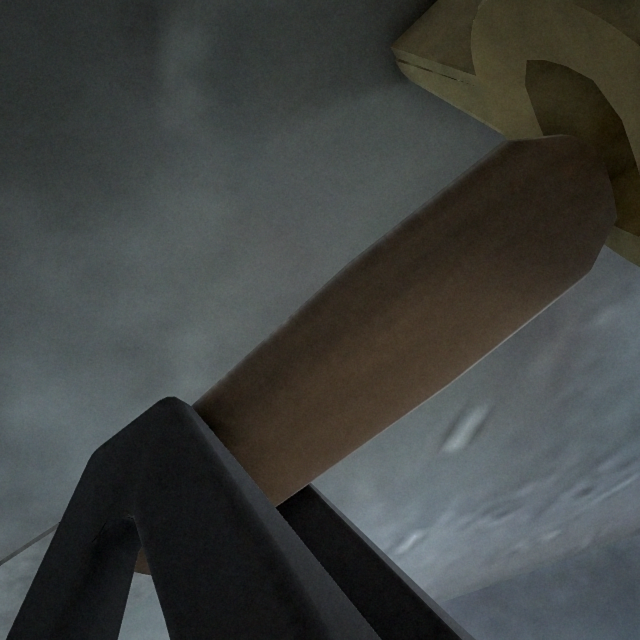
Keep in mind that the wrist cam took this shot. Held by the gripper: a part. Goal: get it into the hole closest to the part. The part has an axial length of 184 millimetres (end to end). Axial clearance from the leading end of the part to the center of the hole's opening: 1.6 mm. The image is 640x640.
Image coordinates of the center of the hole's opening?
(586, 154)
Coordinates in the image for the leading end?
(587, 181)
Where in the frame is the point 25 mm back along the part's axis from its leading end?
(425, 309)
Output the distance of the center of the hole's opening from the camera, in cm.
6.9 cm
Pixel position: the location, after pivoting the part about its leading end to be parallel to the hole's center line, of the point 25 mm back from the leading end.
(426, 310)
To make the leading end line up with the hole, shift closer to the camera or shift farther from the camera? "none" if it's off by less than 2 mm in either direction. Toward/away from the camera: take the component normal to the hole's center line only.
none
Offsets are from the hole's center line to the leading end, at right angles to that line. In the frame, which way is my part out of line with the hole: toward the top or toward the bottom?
bottom
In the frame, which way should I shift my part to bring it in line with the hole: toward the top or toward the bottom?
top
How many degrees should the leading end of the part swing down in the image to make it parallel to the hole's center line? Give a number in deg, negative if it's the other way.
0
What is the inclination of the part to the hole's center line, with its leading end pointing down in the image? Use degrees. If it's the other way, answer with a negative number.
0
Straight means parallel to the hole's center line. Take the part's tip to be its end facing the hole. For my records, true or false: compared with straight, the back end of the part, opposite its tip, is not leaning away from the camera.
True
